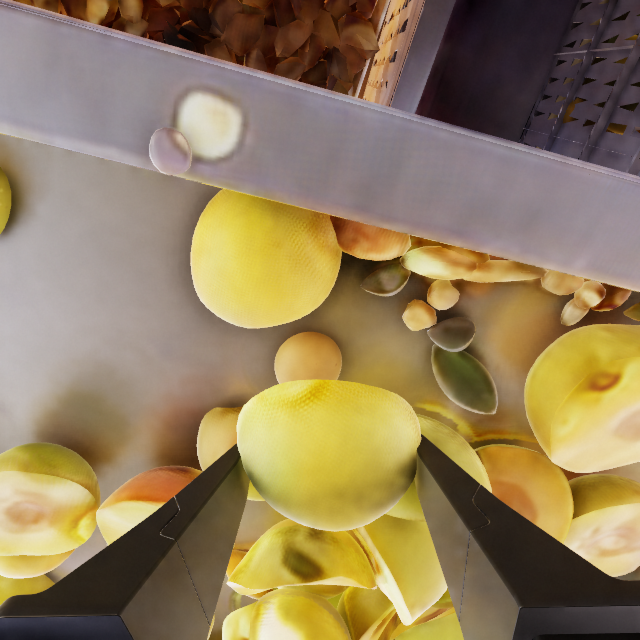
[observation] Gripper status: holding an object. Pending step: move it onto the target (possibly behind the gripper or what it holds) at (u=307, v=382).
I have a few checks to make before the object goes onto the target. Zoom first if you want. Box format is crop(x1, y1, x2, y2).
crop(170, 290, 460, 580)
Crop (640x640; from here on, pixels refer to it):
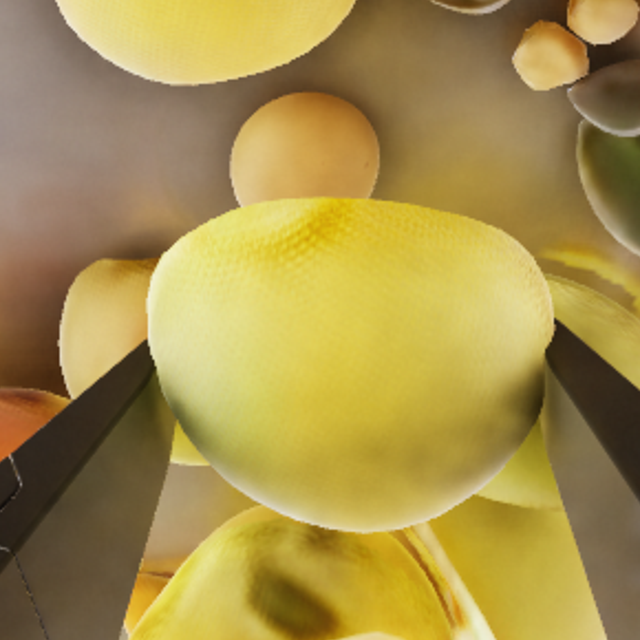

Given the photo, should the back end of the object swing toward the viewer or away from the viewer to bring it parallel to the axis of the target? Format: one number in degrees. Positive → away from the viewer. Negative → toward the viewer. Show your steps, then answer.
If it were straight, the object would be seen about 46° from end-on
It's seen about 53° from end-on
Its back end leans 53 - 46 = 7° away from the viewer, so its leading end points toward the viewer
Answer: -7

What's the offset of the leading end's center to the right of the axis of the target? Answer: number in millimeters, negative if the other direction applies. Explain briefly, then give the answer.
Leading end at (347, 316), target at (303, 205)
Gap along the axis ≈ 32.0 mm
Pushed straight on, it lands at (344, 193)
Its miss has a component of 40.4 px to the right
Scale that way ≈ 5.2 px/mm
Offset = 40.4 / 5.2 = 7.8 mm
Answer: 7.8

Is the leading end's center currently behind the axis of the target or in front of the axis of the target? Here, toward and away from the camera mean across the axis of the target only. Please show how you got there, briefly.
Leading end at (347, 316), target at (303, 205)
Gap along the axis ≈ 32.0 mm
Pushed straight on, it lands at (344, 193)
Its miss has a component of 12.3 px toward the viewer
Scale that way ≈ 4.1 px/mm
Offset = 12.3 / 4.1 = 3.0 mm
Answer: in front

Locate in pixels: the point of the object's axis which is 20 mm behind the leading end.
(348, 430)

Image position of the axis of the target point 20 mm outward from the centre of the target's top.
(300, 278)

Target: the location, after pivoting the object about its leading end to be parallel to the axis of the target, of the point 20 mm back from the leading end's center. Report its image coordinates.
(349, 420)

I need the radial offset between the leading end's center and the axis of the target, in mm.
8.3
